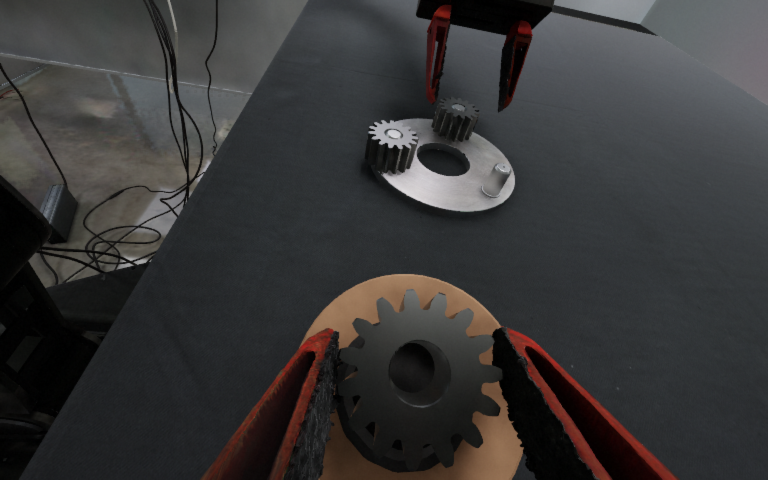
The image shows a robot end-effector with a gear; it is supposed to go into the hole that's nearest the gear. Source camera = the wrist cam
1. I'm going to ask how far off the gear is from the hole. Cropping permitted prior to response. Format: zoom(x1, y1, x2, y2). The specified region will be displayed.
zoom(270, 200, 550, 480)
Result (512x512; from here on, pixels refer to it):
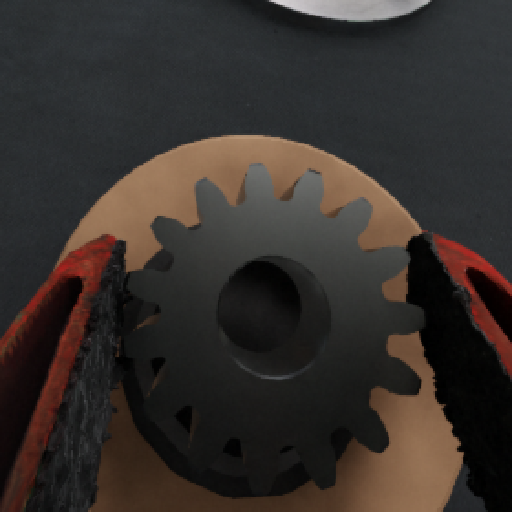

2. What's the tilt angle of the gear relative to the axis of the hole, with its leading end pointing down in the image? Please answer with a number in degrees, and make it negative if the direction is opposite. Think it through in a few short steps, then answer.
Leading end at (258, 305)
20 mm back along its center line: (270, 313)
If it were straight, that would be at (252, 302)
The difference has a component of 10.2 px down in the image
At about 7.38 px/mm, that's 10.2 / 7.38 = 1.4 mm
Its rear end leans asin(1.4 / 20) = 4° that way, so its leading end points up in the image
Final answer: -4

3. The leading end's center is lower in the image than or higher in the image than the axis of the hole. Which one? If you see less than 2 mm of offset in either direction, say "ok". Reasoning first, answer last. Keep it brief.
Leading end at (258, 305), hole at (243, 344)
Gap along the axis ≈ 11.8 mm
Pushed straight in, it lands at (260, 306)
Its miss has a component of 38.0 px up in the image
Scale that way ≈ 5.59 px/mm
Offset = 38.0 / 5.59 = 6.8 mm
Final answer: higher
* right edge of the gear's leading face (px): (377, 304)
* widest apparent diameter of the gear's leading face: 255 px
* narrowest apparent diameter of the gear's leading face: 234 px
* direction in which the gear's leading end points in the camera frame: [0.00, 0.32, 0.95]
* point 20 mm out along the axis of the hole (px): (235, 349)
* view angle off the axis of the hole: 4°
